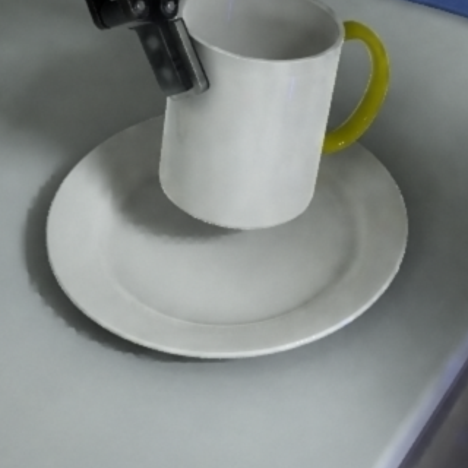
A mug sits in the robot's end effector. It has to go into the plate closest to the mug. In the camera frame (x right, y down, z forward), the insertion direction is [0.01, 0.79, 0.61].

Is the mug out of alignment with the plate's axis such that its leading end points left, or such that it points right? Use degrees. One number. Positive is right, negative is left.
-8.4
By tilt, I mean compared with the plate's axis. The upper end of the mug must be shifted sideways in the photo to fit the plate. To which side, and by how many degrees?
Left, 8.4°
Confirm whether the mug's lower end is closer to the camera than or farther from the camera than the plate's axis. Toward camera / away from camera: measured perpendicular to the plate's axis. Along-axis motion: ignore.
Farther
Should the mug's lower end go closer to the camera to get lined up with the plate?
Yes
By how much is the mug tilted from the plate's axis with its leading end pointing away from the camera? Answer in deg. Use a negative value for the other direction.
-6.2
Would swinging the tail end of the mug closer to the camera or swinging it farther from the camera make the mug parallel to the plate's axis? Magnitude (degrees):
Closer, 6.2°
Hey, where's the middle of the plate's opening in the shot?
[226, 216]
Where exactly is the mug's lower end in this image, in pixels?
[235, 184]
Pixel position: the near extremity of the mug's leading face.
[238, 230]
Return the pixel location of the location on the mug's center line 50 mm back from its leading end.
[248, 103]
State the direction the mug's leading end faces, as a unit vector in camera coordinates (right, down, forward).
[-0.13, 0.85, 0.51]
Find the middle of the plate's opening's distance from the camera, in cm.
67.8 cm
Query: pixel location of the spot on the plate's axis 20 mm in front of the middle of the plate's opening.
[225, 187]
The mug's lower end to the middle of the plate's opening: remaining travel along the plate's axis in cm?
1.5 cm
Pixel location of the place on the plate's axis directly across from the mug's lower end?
[226, 195]
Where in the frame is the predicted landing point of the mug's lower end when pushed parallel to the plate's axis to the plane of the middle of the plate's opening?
[236, 205]
